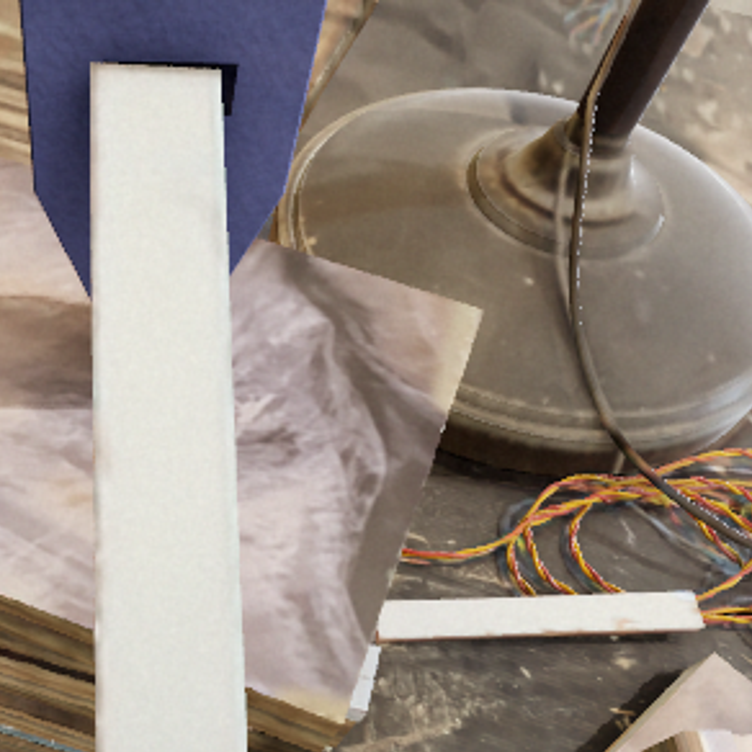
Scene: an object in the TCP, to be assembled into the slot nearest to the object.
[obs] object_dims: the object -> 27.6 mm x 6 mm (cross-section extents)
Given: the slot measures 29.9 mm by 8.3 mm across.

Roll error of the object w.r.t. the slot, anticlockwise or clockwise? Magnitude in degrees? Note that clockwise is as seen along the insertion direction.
Anticlockwise, 1°

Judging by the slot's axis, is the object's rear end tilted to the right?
No

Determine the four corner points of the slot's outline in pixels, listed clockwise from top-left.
(102, 60), (238, 63), (230, 116), (102, 114)

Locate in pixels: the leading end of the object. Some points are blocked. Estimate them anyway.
(154, 84)

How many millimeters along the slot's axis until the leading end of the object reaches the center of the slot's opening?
7 mm

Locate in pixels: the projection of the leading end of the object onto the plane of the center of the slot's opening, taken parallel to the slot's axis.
(151, 64)

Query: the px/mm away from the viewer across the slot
6.1

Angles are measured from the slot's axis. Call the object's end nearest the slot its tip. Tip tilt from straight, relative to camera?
9° toward the camera.

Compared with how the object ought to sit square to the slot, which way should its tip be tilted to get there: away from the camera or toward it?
Away from the camera

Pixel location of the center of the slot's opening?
(169, 89)

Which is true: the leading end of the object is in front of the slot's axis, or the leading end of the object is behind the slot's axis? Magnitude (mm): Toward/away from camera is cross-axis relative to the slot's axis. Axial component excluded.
In front, 5 mm
